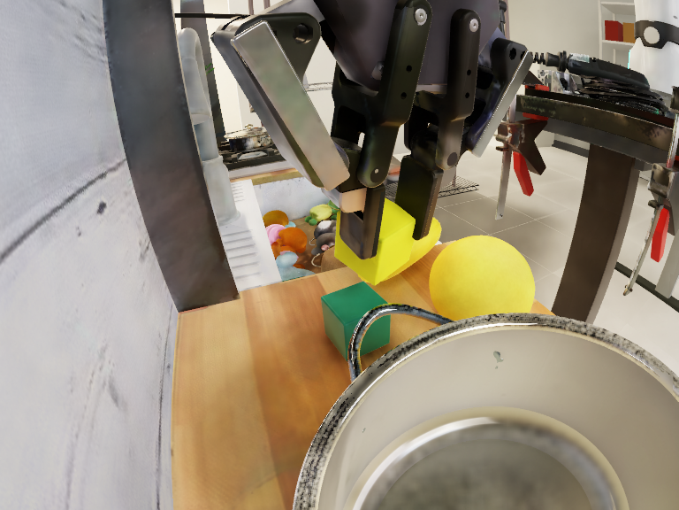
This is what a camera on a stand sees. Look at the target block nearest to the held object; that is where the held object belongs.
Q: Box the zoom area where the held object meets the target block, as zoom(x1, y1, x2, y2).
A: zoom(280, 220, 440, 380)
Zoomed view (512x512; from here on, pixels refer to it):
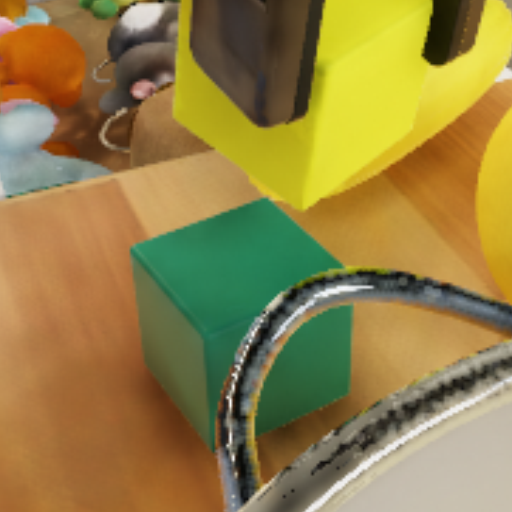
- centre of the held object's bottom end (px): [293, 125]
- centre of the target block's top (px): [239, 258]
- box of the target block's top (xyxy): [125, 192, 358, 337]
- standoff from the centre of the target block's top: 21.8 mm
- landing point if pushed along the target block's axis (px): [295, 230]

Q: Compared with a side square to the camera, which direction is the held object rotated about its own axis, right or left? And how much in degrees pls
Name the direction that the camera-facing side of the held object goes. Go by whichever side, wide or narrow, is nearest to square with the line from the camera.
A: left, 35 deg

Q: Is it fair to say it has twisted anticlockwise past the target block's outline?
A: Yes

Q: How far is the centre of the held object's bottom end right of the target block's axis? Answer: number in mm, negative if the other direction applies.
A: 10.0

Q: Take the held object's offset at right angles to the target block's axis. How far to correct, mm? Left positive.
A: 10.0 mm

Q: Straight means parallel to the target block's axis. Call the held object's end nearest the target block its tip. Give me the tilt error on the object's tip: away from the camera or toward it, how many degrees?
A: Away from the camera, 12°

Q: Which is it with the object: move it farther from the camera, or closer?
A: Move it closer to the camera, 7.6 mm.

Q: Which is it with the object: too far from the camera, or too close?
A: Too far from the camera, 7.6 mm.

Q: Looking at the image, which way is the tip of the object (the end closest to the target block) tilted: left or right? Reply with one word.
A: left

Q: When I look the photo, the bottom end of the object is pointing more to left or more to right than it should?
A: left
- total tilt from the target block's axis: 14 deg
